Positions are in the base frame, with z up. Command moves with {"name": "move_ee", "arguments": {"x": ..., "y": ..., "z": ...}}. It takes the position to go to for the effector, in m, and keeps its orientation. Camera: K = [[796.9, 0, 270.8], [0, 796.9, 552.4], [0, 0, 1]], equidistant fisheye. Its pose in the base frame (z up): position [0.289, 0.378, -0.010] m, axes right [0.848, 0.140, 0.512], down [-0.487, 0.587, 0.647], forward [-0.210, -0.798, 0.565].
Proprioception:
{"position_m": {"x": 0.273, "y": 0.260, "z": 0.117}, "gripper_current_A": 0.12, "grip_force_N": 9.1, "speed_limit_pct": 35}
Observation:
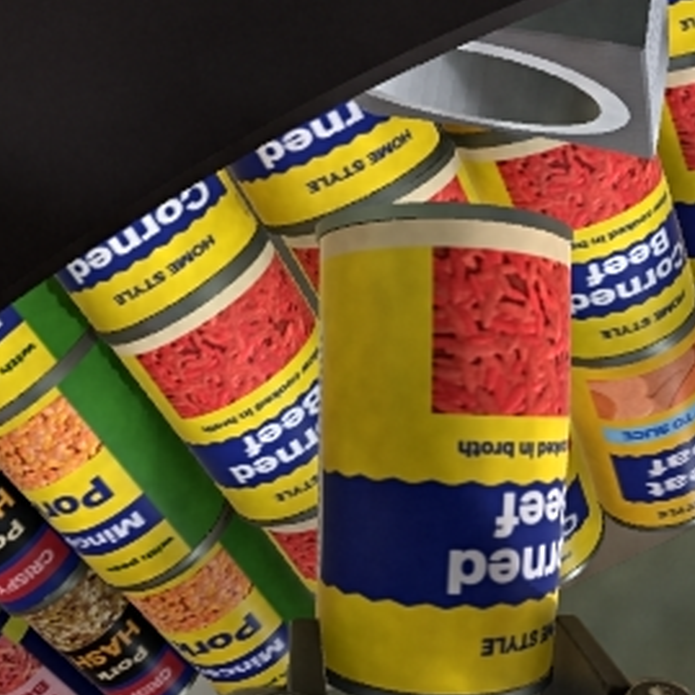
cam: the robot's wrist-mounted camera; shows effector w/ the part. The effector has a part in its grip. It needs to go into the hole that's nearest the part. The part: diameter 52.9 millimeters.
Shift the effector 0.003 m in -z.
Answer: {"name": "move_ee", "arguments": {"x": 0.273, "y": 0.260, "z": 0.114}}
